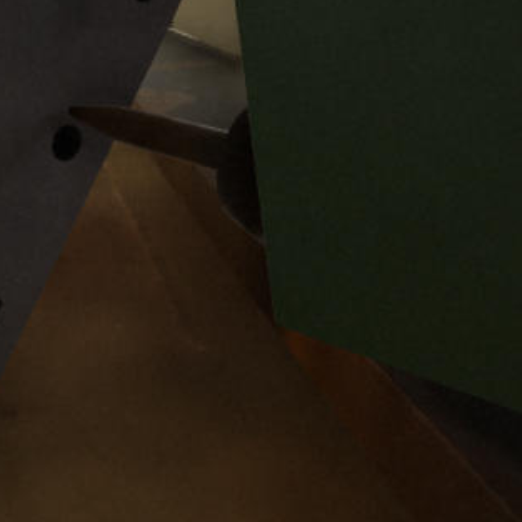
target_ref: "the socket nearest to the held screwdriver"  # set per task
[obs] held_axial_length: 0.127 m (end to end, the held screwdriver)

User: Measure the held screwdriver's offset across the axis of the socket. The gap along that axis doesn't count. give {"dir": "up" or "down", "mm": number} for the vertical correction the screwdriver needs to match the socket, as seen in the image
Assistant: {"dir": "down", "mm": 6.0}
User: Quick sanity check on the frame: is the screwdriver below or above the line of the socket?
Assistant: Above
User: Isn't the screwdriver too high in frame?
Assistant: Yes
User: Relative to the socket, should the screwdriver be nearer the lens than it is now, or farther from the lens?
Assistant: Farther
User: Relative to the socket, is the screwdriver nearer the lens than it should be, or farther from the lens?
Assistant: Nearer
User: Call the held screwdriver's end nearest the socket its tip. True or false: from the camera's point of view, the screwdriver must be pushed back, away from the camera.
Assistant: True
